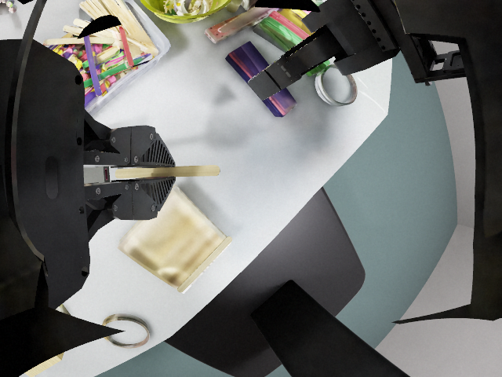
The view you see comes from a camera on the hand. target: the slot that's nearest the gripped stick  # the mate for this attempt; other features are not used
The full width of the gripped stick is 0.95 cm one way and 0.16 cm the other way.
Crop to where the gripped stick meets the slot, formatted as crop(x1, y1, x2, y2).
crop(60, 120, 160, 220)
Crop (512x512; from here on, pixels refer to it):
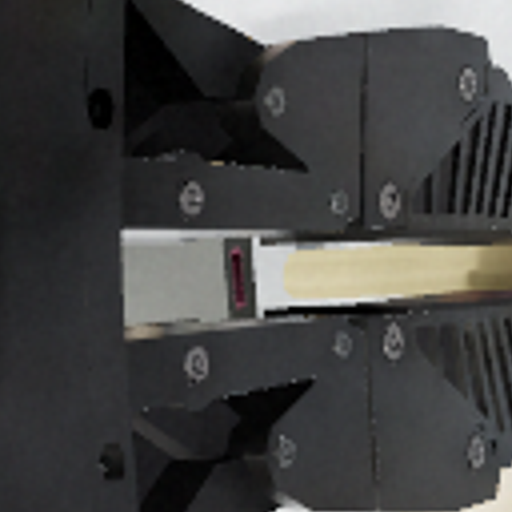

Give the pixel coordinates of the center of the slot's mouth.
[238, 278]

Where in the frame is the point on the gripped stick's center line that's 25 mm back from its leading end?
[385, 271]

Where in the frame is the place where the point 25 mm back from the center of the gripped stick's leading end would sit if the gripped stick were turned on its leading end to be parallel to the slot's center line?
[379, 271]

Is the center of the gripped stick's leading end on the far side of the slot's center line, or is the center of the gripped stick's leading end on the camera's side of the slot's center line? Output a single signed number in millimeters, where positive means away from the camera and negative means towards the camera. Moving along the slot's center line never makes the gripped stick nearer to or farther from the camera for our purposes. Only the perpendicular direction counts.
0

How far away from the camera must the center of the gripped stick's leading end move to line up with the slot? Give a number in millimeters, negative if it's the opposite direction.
0

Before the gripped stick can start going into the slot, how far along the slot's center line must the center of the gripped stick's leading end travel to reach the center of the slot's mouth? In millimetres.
14 mm

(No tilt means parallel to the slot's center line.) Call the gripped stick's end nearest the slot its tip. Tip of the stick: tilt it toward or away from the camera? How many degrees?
Away, 5°

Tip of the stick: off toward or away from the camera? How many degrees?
Toward, 5°

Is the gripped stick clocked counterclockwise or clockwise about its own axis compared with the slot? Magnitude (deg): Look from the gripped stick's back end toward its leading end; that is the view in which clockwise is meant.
Unclear from this view: probably between 20° clockwise and 11° counterclockwise. A closer look or another angle would help.

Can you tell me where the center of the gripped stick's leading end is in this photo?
[285, 275]

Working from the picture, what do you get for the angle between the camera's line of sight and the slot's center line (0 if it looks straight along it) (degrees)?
45

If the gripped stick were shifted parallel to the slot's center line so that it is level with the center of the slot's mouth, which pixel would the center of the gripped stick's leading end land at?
[238, 278]

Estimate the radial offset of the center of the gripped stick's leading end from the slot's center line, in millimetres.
0
